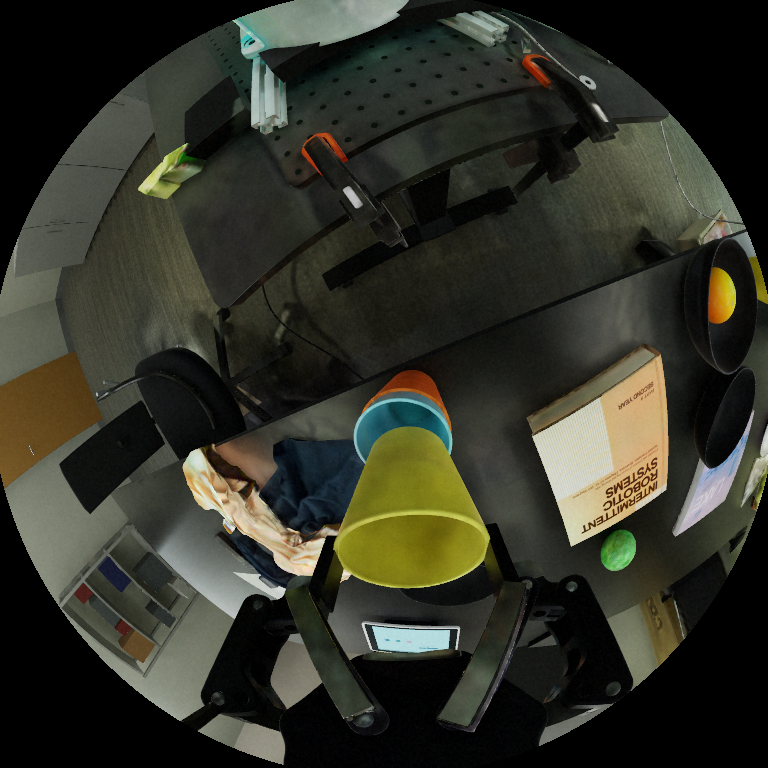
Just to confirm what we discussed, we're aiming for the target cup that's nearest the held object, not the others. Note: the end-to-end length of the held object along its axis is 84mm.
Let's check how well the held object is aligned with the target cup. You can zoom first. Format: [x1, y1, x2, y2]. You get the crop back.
[260, 380, 490, 610]
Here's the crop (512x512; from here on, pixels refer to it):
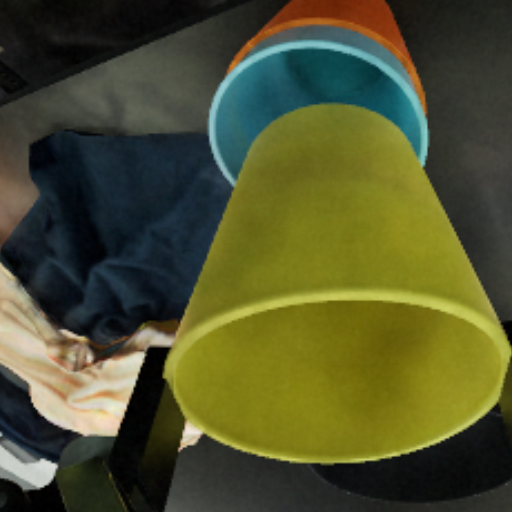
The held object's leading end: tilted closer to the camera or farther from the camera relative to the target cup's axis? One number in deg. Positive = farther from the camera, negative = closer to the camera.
-1.3
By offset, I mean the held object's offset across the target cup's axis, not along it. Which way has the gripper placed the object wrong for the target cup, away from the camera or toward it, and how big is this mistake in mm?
Toward the camera, 1.5 mm.
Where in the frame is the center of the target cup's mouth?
[315, 142]
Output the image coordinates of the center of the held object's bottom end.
[330, 172]
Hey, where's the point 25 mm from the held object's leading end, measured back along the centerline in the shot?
[332, 224]
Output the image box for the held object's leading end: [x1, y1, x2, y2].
[245, 101, 414, 231]
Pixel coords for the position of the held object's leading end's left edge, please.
[245, 162]
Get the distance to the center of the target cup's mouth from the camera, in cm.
21.5 cm
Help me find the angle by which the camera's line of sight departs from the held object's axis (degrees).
39.1
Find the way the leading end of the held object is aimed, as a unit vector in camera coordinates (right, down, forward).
[0.04, -0.40, 0.92]
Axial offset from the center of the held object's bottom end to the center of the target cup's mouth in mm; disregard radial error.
17.3 mm
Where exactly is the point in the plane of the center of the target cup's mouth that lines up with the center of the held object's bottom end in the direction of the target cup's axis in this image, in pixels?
[335, 143]
